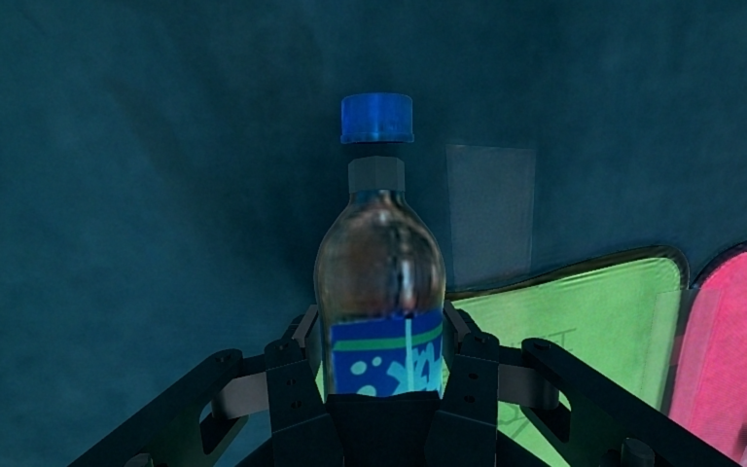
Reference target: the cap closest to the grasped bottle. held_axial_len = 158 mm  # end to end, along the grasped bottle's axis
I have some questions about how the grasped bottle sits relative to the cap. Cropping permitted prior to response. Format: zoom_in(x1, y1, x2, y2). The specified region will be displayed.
zoom_in(270, 130, 500, 360)
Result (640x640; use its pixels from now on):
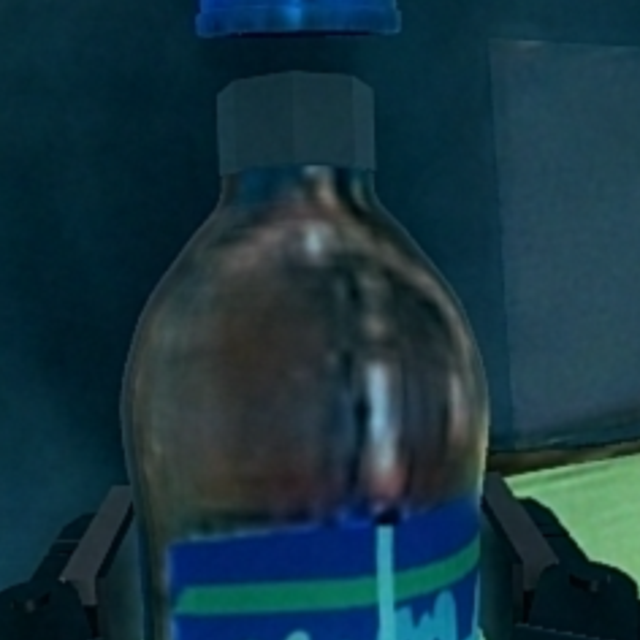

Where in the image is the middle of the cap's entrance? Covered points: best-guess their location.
[298, 34]

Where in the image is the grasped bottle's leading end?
[294, 92]

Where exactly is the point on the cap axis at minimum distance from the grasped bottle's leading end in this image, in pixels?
[299, 93]

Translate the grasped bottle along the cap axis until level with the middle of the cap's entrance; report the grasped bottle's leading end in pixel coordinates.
[293, 35]

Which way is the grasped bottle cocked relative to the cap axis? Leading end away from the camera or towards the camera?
Away

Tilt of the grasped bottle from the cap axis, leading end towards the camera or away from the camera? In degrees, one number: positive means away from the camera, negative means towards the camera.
15

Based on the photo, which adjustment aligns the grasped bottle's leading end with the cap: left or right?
Right

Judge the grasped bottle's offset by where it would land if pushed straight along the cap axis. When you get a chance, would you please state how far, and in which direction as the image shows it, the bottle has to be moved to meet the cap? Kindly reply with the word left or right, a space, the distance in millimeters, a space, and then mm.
right 0.8 mm

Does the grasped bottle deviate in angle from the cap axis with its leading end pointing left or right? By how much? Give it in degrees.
Left, 1 degree
